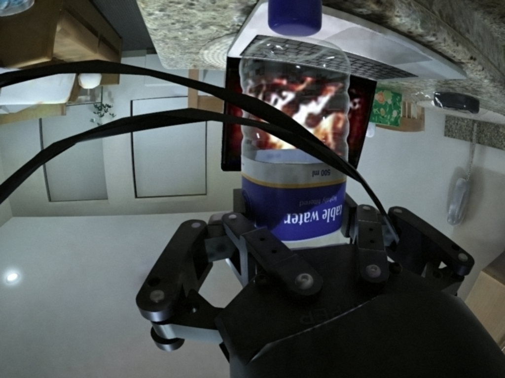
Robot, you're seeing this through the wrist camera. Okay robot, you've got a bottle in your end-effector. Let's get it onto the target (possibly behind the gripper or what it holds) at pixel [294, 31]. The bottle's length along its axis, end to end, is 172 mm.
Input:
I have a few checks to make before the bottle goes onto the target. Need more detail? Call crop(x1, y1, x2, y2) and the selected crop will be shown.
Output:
crop(220, 0, 440, 220)
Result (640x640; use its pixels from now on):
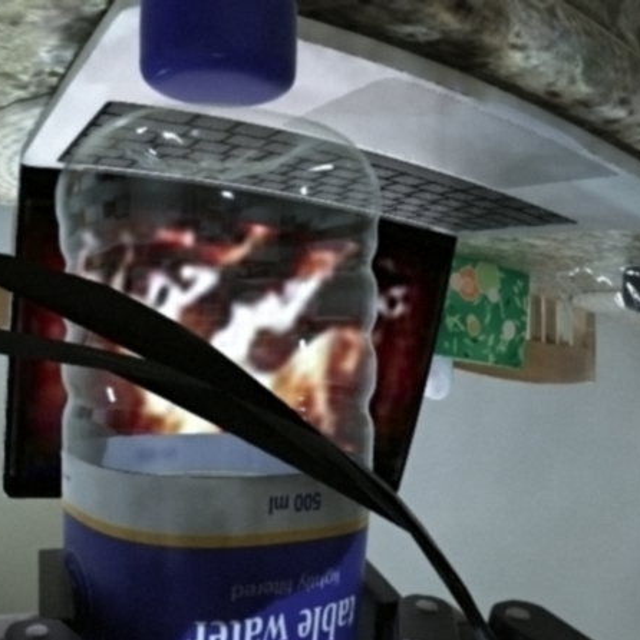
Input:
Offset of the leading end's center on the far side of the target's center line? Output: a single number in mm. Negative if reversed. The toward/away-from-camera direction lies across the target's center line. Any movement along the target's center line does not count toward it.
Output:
8.6
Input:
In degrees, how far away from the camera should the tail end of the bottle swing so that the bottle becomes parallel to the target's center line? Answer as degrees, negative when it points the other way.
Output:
1
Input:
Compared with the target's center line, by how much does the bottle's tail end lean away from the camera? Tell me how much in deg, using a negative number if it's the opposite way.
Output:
-1
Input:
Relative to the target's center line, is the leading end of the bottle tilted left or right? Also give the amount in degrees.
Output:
3° left
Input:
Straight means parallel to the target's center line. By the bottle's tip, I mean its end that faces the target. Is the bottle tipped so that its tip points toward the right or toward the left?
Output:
Its tip points toward the left.
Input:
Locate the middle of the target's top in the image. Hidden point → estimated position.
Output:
(217, 90)
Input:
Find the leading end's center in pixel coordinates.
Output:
(212, 139)
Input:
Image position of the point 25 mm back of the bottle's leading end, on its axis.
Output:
(215, 253)
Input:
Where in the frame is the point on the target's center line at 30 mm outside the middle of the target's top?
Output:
(211, 233)
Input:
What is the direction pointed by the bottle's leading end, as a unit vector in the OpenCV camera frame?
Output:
[-0.01, -0.96, -0.28]
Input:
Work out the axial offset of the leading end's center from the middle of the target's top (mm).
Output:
8.1
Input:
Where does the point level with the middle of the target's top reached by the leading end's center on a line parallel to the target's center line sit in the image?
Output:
(213, 103)
